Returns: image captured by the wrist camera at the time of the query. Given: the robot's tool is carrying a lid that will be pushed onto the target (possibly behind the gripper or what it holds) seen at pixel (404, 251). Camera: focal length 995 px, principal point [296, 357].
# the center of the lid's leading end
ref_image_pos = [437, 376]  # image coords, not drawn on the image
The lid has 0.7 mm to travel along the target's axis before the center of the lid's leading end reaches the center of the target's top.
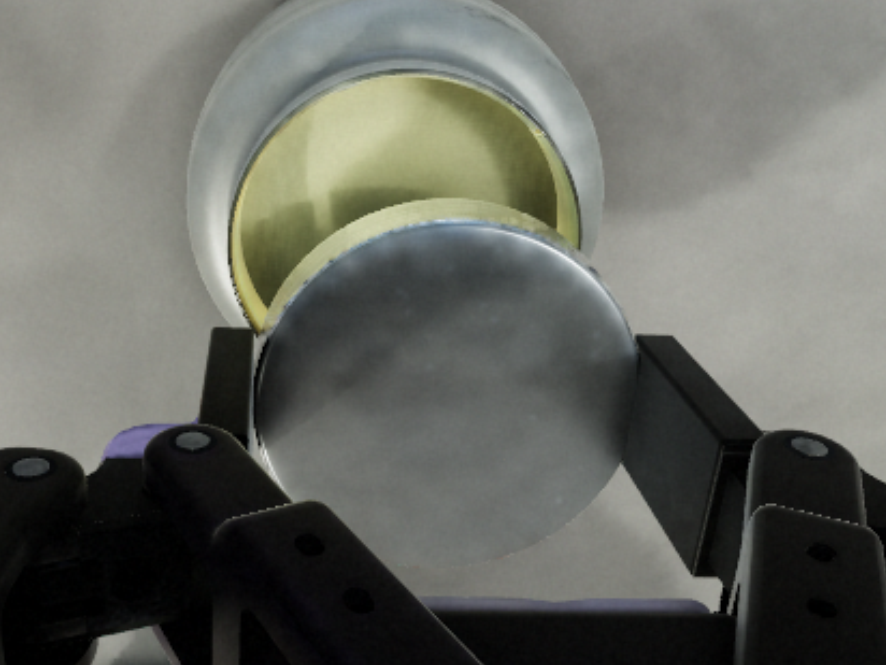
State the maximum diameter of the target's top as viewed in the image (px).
358 px
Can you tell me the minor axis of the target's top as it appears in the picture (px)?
337 px
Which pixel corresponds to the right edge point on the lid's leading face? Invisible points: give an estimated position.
[619, 329]
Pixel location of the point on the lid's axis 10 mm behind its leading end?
[445, 402]
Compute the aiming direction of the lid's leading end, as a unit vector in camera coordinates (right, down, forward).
[0.00, -0.40, 0.91]
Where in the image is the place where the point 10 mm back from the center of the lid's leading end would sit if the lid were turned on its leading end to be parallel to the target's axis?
[443, 402]
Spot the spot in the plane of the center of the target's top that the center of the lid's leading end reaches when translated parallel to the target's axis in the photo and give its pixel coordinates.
[436, 374]
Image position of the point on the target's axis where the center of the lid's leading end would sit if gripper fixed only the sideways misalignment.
[404, 253]
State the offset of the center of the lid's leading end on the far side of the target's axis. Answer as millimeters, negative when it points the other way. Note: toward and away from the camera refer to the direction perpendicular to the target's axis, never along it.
23.5
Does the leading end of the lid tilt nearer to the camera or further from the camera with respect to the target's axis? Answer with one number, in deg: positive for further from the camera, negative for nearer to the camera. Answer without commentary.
0
